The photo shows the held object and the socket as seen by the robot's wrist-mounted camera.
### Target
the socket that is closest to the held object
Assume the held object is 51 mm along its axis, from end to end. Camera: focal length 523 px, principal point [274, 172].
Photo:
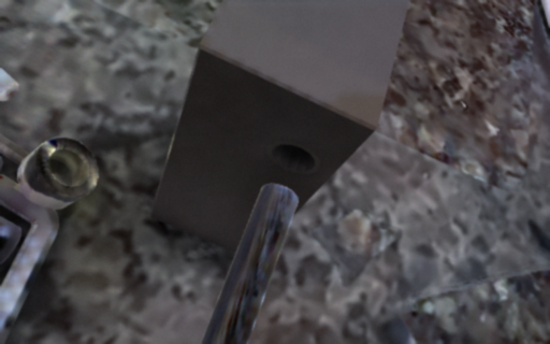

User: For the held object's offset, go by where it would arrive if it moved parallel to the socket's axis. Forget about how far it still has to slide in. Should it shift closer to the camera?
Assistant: Yes
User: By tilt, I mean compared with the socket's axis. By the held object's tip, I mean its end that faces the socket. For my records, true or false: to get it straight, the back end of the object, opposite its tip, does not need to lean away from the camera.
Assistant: True
